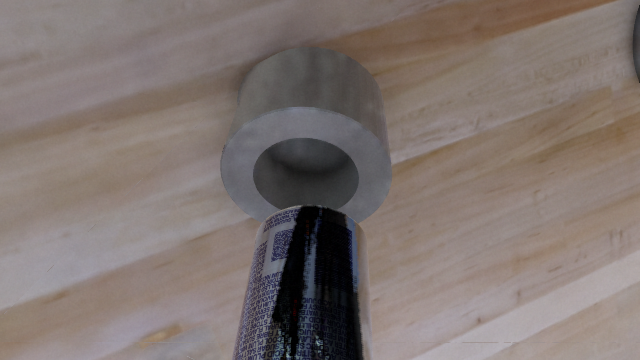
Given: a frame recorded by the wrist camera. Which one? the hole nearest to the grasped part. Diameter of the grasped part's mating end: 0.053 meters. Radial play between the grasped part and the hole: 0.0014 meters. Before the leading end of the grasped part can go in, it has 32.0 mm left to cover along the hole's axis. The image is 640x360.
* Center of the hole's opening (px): (305, 179)
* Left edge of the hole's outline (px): (253, 175)
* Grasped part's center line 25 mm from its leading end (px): (308, 279)
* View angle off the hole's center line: 43°
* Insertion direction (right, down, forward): [0.04, -0.68, 0.73]
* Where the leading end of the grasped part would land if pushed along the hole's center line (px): (315, 189)
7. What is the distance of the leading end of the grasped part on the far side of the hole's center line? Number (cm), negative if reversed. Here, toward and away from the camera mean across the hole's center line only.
0.67
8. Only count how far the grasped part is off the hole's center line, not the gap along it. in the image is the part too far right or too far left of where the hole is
too far right
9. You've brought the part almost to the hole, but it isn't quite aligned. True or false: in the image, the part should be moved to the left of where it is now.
True
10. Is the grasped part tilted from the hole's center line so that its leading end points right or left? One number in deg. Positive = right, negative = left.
0
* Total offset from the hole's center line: 0.87 cm
